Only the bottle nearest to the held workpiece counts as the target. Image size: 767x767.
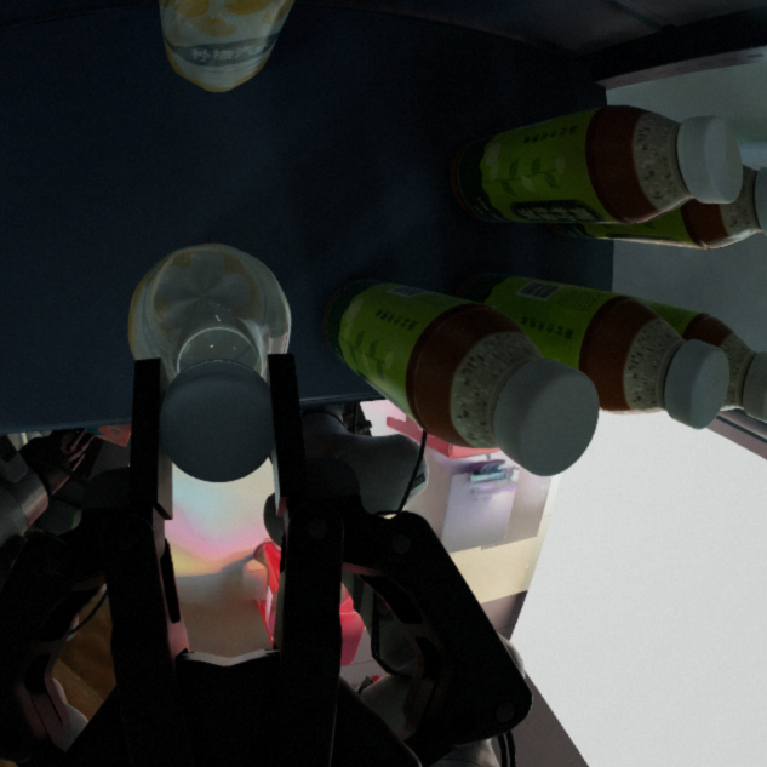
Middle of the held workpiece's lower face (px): (218, 410)
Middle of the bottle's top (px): (218, 369)
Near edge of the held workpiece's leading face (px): (210, 357)
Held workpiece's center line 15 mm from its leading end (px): (218, 432)
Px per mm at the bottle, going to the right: 3.7
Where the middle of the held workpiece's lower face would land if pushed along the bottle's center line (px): (218, 407)
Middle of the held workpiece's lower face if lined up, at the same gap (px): (218, 371)
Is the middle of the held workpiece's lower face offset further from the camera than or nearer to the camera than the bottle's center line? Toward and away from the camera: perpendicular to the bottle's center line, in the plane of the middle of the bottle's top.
Further
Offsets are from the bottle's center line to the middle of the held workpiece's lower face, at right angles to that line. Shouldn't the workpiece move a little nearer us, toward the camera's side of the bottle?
Yes
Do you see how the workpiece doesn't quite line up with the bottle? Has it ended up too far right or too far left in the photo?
It's ended up too far left.
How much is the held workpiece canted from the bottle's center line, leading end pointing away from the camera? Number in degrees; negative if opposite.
0.6
